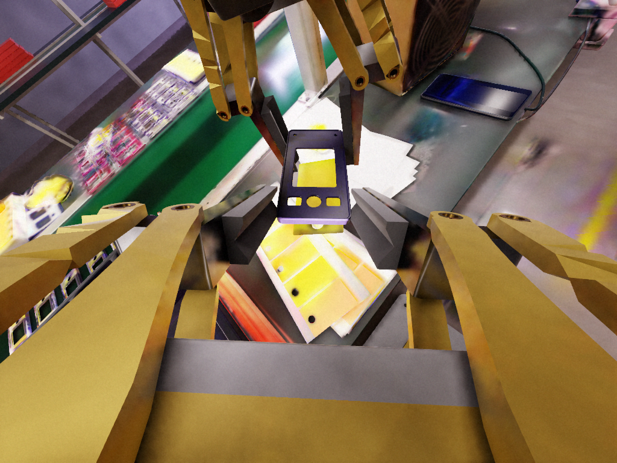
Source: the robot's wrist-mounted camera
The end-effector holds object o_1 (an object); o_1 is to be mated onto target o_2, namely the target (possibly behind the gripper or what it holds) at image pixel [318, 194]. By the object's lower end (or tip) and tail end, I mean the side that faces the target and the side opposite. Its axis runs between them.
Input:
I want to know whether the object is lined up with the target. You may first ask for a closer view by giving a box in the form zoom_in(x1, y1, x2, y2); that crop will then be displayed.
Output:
zoom_in(170, 50, 400, 280)
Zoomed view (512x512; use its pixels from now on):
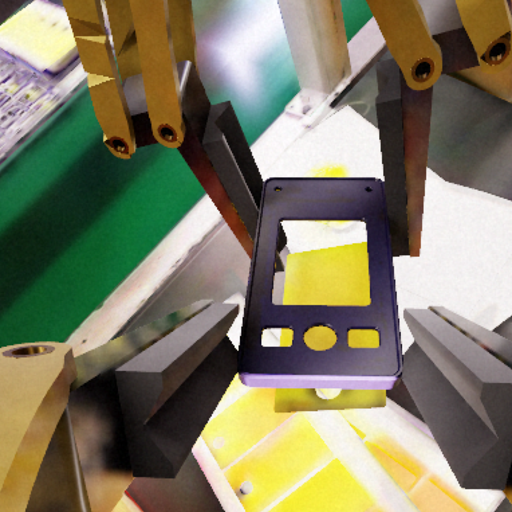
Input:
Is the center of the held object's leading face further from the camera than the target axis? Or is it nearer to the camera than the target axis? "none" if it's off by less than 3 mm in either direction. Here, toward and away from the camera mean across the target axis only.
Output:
Further
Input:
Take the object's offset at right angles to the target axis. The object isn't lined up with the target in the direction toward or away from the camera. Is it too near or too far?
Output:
Too far
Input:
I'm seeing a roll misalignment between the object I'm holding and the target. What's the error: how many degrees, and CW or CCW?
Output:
3° CCW
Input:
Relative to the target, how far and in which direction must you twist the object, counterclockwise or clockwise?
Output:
Twist it 3° clockwise.
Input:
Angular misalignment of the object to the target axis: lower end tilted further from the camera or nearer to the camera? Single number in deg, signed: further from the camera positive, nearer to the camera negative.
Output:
-3
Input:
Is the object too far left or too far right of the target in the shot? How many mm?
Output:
Right, 3.3 mm
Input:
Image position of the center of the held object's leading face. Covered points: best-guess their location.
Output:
(321, 273)
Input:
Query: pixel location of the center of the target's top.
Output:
(330, 321)
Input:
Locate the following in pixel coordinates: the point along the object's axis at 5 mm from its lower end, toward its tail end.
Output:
(321, 263)
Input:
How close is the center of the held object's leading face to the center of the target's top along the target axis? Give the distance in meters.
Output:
0.0215 m
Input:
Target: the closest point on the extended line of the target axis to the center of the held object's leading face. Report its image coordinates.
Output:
(318, 290)
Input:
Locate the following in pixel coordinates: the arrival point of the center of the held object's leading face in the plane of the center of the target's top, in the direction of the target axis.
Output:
(333, 306)
